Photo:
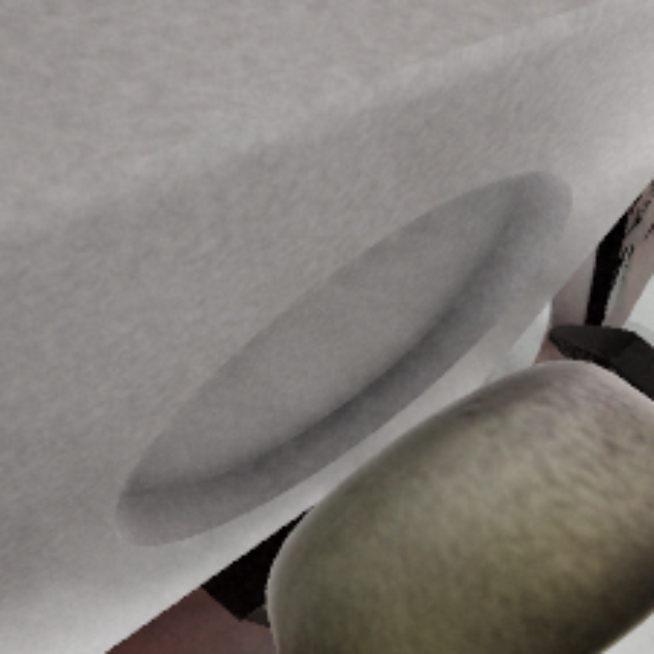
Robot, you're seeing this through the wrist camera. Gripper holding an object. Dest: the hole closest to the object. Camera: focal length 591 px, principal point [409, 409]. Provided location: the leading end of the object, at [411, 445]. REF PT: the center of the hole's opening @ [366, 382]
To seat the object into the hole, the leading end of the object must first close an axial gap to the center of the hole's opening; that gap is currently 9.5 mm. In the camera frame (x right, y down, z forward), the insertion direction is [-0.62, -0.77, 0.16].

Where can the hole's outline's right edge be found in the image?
[566, 224]
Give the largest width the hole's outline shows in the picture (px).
570
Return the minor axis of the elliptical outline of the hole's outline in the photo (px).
151
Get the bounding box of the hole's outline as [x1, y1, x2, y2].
[115, 174, 571, 546]
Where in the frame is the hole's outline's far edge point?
[393, 417]
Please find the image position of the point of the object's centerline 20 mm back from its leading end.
[463, 521]
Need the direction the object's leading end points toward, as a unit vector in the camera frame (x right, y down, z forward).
[-0.56, -0.81, 0.18]
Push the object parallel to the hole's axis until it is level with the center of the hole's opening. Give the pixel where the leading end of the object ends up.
[385, 412]
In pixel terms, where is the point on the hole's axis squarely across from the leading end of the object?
[401, 425]
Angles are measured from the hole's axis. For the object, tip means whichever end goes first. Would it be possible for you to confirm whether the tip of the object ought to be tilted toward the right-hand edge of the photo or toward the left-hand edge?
It ought to be tilted toward the left-hand edge.
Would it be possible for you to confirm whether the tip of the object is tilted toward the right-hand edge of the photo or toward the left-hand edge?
It is tilted toward the right-hand edge.
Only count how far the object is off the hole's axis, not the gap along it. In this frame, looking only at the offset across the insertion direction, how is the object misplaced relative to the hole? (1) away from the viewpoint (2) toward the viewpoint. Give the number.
1
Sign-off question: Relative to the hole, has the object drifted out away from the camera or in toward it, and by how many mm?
Out away from the camera, 32.3 mm
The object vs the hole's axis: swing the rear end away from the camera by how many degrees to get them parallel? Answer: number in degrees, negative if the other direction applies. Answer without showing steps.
1
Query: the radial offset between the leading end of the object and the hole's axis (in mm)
32.3
